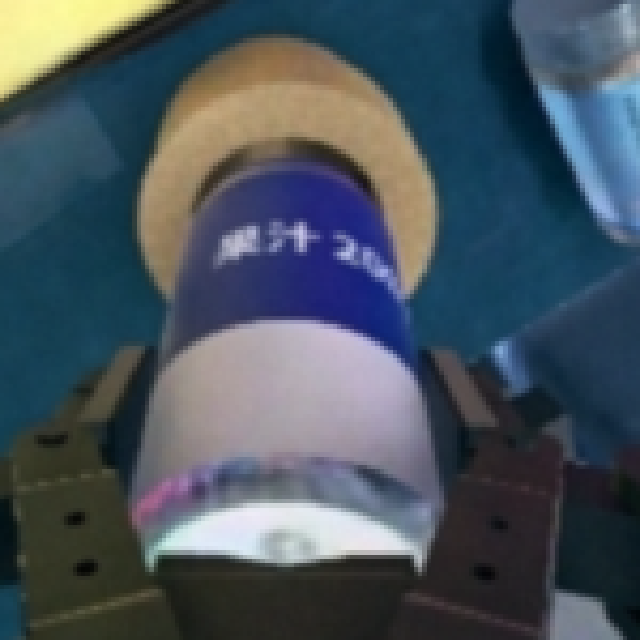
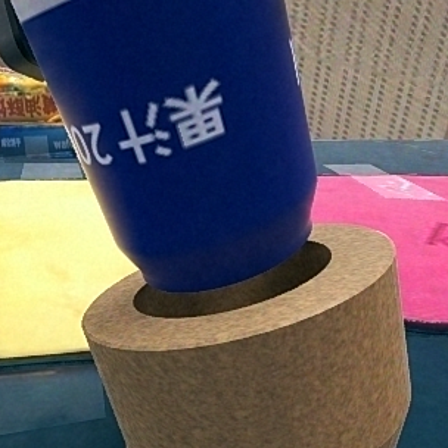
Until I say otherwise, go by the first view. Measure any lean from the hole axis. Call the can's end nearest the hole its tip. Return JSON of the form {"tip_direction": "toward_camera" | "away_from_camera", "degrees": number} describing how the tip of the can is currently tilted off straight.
{"tip_direction": "toward_camera", "degrees": 9.8}
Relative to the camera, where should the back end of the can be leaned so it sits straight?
Toward the camera
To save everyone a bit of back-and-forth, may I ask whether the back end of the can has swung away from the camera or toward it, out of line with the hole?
Away
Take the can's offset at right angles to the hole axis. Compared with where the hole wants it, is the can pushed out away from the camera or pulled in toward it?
Pulled in
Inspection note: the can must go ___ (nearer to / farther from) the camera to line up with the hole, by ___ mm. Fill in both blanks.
Farther from, 2.6 mm
